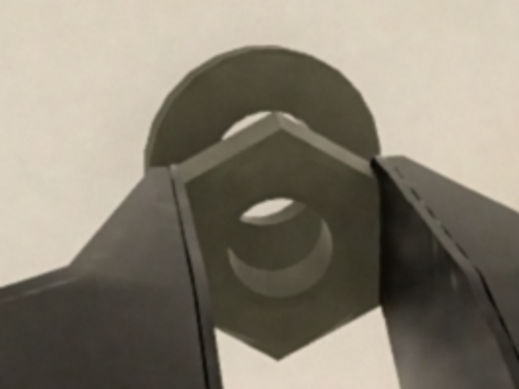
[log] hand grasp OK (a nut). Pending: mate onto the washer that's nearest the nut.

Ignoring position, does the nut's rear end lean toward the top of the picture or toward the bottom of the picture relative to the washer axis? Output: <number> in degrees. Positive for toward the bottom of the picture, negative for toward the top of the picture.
3.9

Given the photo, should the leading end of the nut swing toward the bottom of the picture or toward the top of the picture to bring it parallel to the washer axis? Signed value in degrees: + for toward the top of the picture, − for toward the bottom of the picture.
-3.9

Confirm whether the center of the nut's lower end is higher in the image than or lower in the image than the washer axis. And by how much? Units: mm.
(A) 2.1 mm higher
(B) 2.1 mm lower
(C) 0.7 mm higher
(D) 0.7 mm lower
B

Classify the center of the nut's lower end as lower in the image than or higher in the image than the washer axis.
lower

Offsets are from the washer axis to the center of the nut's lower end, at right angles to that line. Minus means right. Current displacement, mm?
2.0 mm

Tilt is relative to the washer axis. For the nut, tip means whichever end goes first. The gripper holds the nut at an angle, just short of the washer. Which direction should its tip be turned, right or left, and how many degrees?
Left, 11.6 degrees

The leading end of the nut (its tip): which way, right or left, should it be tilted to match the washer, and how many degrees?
Left, 11.6°

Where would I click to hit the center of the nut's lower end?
[271, 221]

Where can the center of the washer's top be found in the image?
[267, 168]

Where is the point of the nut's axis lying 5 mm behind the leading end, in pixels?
[278, 243]

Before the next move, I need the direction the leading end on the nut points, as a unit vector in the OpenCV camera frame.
[0.04, -0.28, 0.96]

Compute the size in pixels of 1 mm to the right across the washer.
13.3

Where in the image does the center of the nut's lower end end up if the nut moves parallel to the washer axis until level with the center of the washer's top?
[240, 198]
